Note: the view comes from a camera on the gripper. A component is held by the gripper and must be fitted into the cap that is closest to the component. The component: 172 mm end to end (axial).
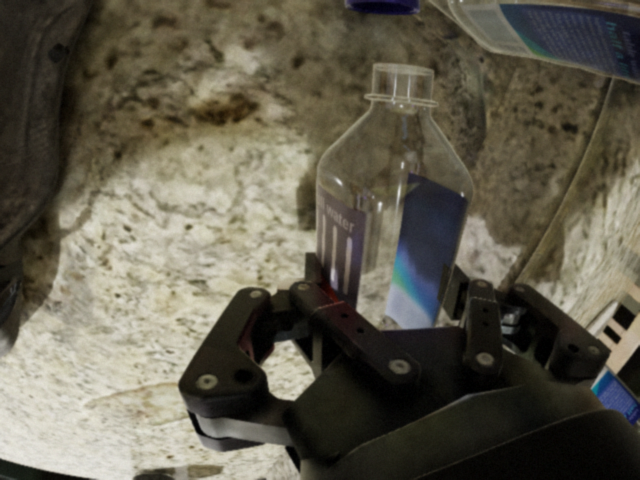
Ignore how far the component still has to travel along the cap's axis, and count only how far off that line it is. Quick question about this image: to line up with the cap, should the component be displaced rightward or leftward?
It should be displaced leftward.

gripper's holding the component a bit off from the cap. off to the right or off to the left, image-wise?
to the right

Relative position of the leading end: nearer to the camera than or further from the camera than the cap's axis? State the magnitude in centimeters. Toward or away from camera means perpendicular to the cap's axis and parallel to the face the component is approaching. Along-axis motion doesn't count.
Can't tell exactly from this view: somewhere between 0.70 cm nearer and 0.30 cm further. A closer look or another angle would help.

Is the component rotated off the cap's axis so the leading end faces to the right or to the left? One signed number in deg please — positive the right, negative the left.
0

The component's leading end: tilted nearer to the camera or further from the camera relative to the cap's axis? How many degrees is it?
Further, 6 deg

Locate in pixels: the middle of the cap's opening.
(382, 8)

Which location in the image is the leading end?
(403, 67)

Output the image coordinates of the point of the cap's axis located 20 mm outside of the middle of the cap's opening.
(380, 52)

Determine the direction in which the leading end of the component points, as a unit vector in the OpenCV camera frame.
[0.03, -0.89, -0.46]

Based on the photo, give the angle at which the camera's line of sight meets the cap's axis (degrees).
80 deg

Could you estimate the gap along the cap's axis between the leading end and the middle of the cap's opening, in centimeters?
2.58 cm

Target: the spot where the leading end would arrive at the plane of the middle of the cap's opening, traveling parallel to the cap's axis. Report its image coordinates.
(406, 9)

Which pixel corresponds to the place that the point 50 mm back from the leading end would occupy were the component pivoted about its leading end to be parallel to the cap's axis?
(393, 176)

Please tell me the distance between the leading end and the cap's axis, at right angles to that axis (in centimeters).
1.06 cm
